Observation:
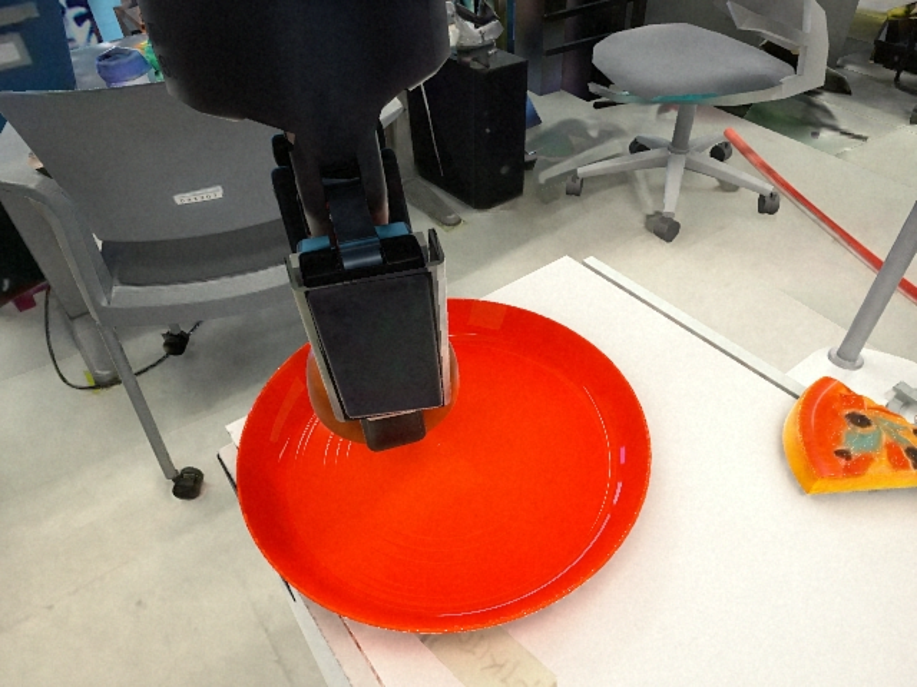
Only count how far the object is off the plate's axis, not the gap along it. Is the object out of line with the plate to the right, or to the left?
left

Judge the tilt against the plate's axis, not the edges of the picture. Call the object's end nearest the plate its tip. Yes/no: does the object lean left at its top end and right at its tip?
no

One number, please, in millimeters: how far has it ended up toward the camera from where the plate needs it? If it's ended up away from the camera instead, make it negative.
+2.1 mm

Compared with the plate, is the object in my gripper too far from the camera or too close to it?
It's too close to the camera.

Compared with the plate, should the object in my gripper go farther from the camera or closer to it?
It should go farther from the camera.
